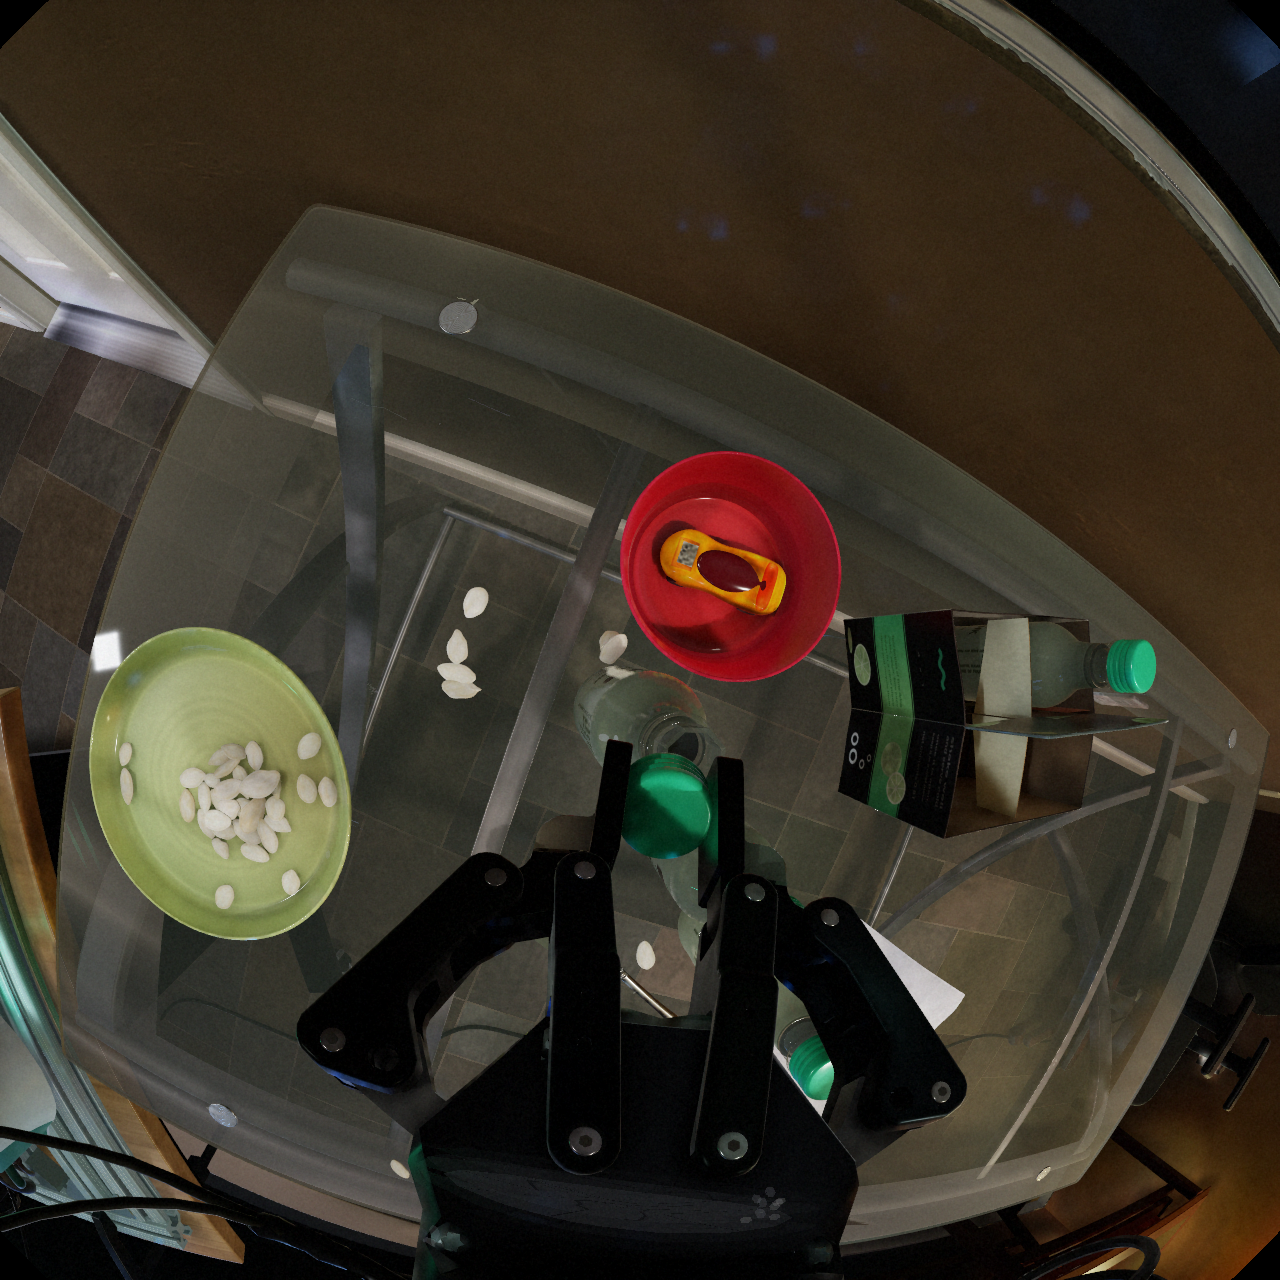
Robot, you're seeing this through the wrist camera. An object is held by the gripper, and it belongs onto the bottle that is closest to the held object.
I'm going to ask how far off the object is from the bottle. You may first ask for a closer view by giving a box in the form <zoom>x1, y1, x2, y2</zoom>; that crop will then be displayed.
<zoom>520, 690, 770, 940</zoom>
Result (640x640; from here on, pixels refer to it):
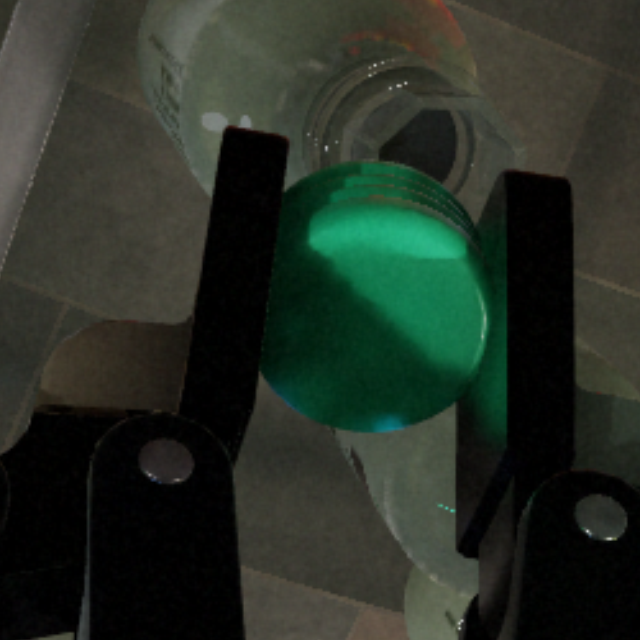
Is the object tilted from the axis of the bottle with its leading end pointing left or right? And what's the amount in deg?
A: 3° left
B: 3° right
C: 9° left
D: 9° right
D
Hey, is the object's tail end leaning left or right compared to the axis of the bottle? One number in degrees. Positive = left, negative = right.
9
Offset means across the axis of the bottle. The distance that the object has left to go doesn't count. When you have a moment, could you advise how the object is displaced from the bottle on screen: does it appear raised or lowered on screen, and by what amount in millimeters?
Lowered, 8.3 mm
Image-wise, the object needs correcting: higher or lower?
Higher
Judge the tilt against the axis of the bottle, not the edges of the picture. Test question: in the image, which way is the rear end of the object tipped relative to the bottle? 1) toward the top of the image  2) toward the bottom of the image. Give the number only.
2
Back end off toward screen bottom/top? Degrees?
Toward screen bottom, 9°
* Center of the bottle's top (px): (446, 179)
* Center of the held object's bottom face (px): (365, 266)
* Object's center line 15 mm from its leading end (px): (373, 321)
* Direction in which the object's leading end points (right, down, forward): [-0.02, -0.13, 0.99]
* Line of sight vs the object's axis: 22°
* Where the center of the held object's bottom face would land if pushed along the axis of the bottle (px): (352, 253)
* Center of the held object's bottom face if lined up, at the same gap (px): (461, 189)
